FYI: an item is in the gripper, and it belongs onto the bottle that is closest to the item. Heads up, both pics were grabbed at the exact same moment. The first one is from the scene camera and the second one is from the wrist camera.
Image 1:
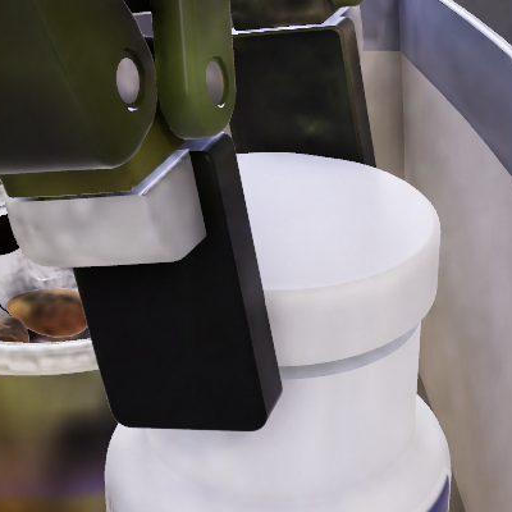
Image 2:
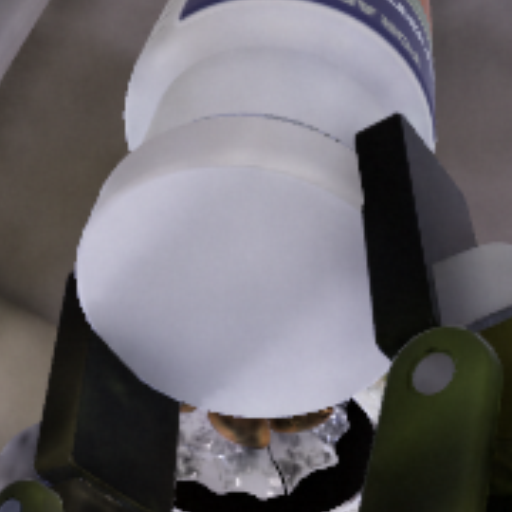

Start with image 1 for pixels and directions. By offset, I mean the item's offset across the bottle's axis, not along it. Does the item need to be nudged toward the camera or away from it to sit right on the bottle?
Toward it

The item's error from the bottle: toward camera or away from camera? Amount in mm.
Away from camera, 1 mm.

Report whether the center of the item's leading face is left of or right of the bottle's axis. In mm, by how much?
left, 1 mm

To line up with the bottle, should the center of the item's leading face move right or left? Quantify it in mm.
right, 1 mm

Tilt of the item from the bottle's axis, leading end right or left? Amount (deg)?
0°

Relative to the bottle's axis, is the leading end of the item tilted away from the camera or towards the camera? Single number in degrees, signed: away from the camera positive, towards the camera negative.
1

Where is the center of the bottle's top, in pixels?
(281, 300)

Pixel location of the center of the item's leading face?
(276, 277)

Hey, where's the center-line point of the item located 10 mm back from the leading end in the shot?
(277, 215)

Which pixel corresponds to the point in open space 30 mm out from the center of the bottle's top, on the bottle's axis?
(284, 105)

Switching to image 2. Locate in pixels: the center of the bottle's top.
(256, 234)

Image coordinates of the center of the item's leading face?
(251, 256)

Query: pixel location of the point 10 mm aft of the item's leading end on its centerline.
(242, 302)

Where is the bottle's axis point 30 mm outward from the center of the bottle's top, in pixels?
(223, 387)

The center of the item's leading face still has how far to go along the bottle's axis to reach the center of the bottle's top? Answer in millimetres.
3 mm

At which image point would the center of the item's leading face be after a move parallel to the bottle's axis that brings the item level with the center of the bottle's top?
(254, 243)

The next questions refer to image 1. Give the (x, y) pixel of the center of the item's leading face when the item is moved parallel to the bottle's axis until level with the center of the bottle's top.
(276, 295)
